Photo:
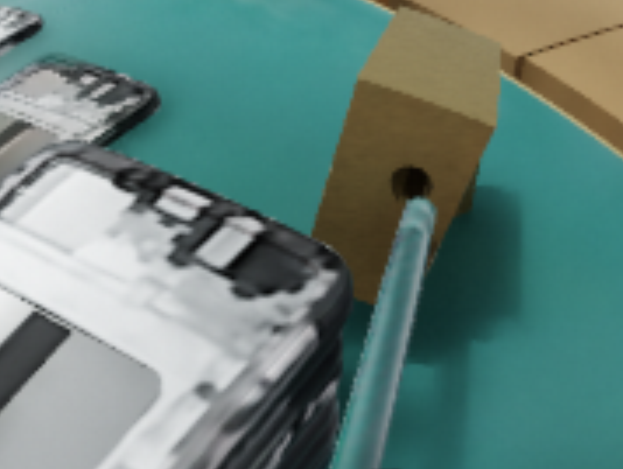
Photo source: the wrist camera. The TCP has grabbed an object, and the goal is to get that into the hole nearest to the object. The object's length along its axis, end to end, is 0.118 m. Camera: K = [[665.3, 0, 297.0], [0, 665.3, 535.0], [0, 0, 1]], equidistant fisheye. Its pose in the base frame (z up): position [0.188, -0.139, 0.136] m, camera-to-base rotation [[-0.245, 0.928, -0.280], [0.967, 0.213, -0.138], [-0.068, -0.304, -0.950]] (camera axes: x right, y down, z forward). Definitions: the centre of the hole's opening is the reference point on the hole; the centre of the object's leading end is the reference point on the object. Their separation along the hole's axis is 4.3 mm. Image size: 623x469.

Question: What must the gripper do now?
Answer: Swing the object's back end 6° toward the camera, pivoting on its leading end. Shift the object 2.7 mm left and 1.5 mm toward the camera. Then push it straight in.
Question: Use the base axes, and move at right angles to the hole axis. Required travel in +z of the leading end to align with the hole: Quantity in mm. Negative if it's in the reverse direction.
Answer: 1.8
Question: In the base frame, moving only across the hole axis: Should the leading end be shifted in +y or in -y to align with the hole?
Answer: -y
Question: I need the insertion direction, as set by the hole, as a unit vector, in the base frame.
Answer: [-0.98, 0.00, -0.21]
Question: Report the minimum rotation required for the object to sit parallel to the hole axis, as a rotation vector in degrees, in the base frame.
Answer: [0, -6, 0]
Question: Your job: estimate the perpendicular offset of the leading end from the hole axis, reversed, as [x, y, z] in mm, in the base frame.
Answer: [-0.4, -2.5, 1.8]
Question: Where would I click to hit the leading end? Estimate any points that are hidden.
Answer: [421, 209]
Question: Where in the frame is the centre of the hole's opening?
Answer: [411, 187]
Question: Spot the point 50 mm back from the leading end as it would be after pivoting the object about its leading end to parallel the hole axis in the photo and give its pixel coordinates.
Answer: [369, 418]
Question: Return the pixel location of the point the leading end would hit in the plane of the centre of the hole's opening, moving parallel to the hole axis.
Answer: [424, 198]
